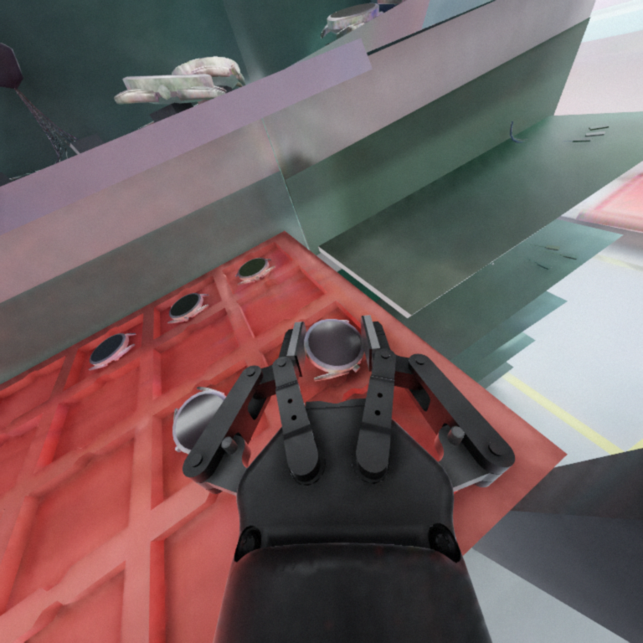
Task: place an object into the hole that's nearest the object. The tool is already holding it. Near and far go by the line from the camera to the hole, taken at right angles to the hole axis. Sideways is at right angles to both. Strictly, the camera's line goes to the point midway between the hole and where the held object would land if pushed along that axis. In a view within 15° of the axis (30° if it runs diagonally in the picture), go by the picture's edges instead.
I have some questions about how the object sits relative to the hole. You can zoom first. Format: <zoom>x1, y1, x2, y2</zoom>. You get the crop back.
<zoom>160, 170, 520, 530</zoom>
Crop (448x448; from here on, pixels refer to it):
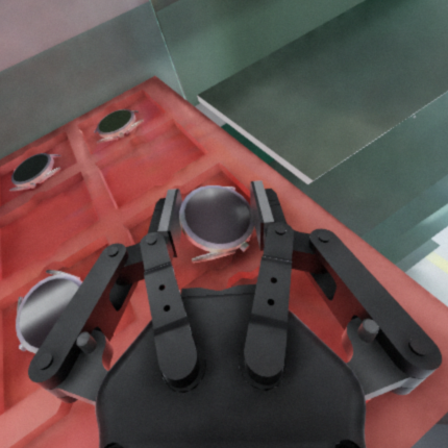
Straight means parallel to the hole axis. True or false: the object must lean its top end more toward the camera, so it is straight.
False
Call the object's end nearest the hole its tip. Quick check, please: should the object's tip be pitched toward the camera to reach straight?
Yes
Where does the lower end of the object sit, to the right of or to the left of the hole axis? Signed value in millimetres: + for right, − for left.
+12.2
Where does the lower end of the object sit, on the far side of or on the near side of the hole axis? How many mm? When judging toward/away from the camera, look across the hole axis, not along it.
near side, 16.6 mm
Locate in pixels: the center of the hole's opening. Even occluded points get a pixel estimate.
(194, 221)
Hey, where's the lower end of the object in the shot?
(215, 222)
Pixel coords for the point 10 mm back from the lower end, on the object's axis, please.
(217, 214)
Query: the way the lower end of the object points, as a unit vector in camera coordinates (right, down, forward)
[-0.10, 0.62, 0.78]
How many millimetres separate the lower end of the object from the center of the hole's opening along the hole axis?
11.8 mm
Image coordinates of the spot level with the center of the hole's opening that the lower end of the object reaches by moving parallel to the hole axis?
(218, 232)
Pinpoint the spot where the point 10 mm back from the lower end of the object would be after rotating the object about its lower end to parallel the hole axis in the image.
(211, 214)
